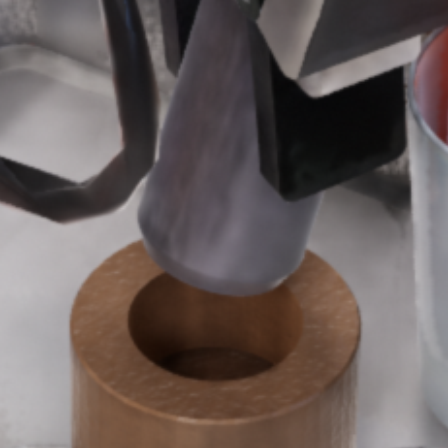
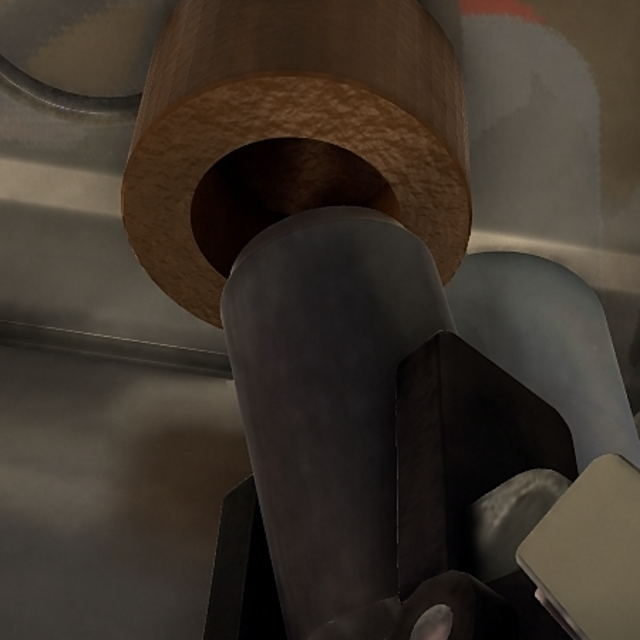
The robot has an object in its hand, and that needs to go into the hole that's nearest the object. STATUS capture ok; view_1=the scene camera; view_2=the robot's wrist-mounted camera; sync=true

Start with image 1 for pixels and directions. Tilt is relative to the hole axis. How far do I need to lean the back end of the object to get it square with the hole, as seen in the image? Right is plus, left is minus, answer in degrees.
-14°

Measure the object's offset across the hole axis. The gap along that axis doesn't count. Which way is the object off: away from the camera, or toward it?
away

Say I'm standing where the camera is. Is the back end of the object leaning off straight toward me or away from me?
Away

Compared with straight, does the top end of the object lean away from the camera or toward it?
away

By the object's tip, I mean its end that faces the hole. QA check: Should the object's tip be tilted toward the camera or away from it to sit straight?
The tip should be tilted 10° away from the camera.
